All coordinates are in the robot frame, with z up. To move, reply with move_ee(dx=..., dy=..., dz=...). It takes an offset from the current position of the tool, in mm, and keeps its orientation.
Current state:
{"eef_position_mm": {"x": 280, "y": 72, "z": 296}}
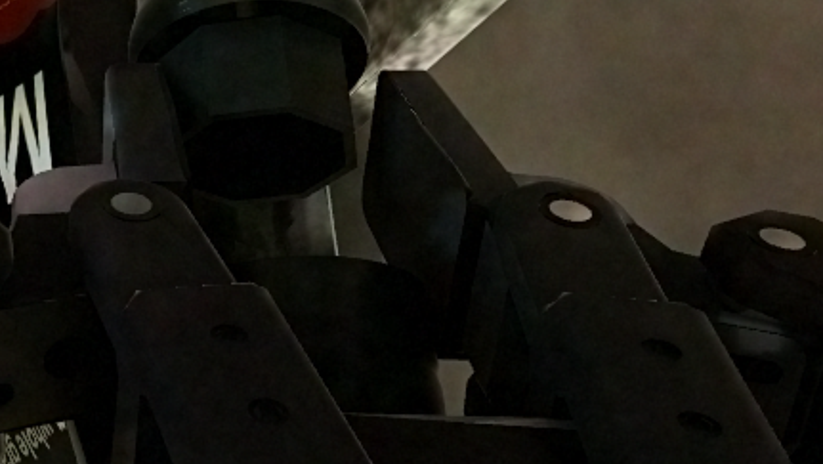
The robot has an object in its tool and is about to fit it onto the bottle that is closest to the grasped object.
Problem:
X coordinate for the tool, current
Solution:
280
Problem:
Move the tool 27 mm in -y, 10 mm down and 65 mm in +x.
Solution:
move_ee(dx=65, dy=-27, dz=-10)
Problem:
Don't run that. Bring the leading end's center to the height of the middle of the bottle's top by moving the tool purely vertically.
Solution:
move_ee(dx=0, dy=0, dz=-20)
